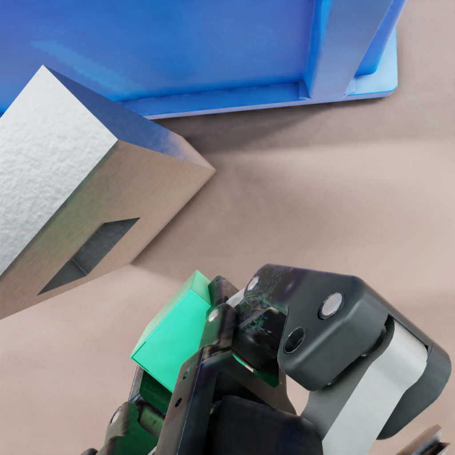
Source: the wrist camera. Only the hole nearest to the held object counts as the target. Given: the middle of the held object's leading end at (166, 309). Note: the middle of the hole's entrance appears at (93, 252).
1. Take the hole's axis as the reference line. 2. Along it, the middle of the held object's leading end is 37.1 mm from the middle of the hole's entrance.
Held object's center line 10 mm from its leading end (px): (184, 324)
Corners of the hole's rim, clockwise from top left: (101, 223), (140, 217), (87, 275), (36, 295)
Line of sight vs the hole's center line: 77°
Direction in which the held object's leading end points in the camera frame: [-0.75, -0.66, -0.07]
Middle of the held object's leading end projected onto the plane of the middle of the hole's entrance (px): (103, 245)
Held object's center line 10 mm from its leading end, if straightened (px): (183, 326)
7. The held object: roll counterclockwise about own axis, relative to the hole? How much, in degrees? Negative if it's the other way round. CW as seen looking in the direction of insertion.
-6
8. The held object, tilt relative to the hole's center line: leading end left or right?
Left
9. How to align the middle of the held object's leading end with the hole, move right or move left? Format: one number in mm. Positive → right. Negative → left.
-5.0
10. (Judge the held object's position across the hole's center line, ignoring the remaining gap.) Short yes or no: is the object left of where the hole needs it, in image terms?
No
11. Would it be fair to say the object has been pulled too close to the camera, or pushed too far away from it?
pushed
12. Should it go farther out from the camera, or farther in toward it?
Farther in toward the camera, 3.1 mm.
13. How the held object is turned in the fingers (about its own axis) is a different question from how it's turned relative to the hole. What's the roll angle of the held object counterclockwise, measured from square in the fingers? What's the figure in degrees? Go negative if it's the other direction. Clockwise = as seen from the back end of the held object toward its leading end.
-5
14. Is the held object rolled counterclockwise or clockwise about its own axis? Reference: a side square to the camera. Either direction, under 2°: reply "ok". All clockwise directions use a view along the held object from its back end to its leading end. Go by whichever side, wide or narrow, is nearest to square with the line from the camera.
Counterclockwise
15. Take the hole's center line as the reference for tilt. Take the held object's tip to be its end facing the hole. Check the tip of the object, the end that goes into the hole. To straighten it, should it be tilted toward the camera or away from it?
Away from it
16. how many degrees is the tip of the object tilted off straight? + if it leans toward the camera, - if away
+6°
